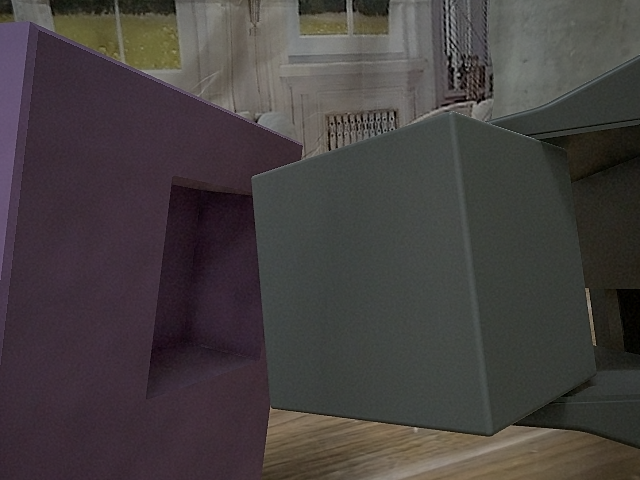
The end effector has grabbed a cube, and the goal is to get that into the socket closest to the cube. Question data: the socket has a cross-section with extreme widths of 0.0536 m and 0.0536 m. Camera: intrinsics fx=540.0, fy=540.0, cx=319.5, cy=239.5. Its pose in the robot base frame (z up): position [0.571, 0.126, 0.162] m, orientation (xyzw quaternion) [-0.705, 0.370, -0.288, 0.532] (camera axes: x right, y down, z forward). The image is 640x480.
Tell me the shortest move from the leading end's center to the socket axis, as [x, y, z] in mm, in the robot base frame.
[-2.6, -0.4, -4.6]
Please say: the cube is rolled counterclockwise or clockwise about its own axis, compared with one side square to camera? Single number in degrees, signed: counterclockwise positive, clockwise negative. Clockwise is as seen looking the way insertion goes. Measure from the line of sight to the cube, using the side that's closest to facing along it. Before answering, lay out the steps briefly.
Across its leading end, its midline runs from (327, 184) to (346, 385)
Square to the camera, that would run from (326, 184) to (346, 385)
So it's rolled about 0°
Final answer: 0
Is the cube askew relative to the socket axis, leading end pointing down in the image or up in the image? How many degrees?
11° down
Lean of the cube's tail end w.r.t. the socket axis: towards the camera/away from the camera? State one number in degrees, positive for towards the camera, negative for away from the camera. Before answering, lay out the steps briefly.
If it were straight, the cube would be seen about 69° from end-on
It's seen about 48° from end-on
Its tail end leans 69 - 48 = 21° towards the camera, so its leading end points away from the camera
Final answer: 21
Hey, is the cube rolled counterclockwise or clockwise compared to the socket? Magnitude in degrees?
2° counterclockwise
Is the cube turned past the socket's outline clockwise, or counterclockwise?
counterclockwise
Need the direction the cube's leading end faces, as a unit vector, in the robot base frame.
[0.11, 0.94, -0.31]
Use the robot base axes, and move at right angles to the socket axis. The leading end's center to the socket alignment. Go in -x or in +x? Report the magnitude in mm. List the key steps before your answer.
Move down in the image ≈ 5.3 mm, along [-0.38, -0.06, -0.92]
Move away from the camera ≈ -0.6 mm, along [0.91, 0.15, -0.39]
x: 5.3 × -0.38 + -0.6 × 0.91 = -2.6 mm
Final answer: 2.6 mm -x
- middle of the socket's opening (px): (223, 283)
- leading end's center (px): (336, 283)
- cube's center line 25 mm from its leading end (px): (418, 275)
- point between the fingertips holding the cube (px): (422, 272)
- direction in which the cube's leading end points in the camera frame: [-0.72, 0.13, 0.68]
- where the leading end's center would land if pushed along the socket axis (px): (228, 265)
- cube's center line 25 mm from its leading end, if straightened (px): (432, 299)
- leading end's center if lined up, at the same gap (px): (332, 303)
